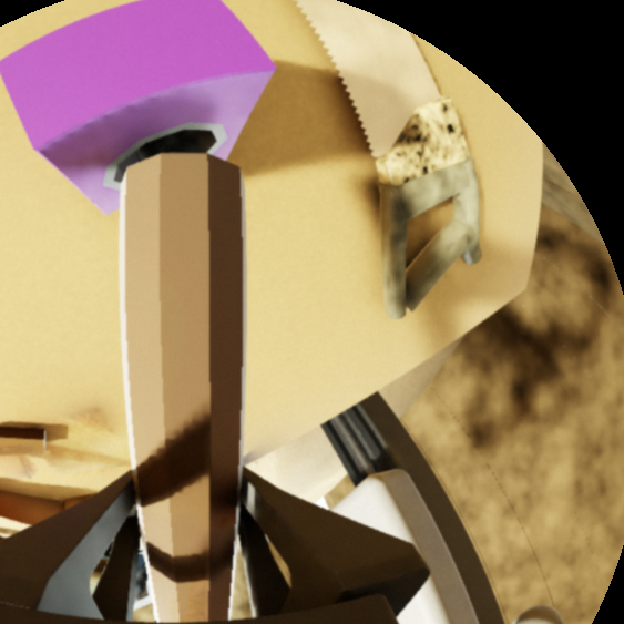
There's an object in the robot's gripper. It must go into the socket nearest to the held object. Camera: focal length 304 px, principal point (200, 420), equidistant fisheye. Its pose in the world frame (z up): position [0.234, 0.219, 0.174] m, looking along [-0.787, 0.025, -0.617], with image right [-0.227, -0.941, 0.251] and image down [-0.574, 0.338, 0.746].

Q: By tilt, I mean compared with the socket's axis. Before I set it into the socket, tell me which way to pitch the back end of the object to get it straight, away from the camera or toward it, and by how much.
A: Away from the camera by 12°
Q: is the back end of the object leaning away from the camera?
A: no
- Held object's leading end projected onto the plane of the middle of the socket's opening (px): (162, 142)
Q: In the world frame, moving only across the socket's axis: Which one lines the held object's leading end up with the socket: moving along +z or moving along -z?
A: -z
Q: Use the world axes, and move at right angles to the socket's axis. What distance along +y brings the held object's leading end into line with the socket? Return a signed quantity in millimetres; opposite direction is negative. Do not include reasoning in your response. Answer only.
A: -1.2
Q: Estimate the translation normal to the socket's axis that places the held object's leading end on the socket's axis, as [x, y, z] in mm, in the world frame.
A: [-6.1, -1.2, -12.7]
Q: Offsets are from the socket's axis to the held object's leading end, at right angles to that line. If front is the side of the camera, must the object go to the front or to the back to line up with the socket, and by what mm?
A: To the back, 14.0 mm.
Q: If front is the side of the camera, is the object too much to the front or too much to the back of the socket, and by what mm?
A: Too much to the front, 14.0 mm.
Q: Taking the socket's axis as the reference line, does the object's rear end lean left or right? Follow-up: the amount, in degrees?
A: Left, 22°
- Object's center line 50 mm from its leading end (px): (184, 343)
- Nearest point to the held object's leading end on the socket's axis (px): (183, 191)
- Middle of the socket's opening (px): (165, 158)
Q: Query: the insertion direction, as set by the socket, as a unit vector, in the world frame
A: [0.89, 0.09, -0.44]
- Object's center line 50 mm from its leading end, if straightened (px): (249, 326)
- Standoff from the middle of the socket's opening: 14.6 mm
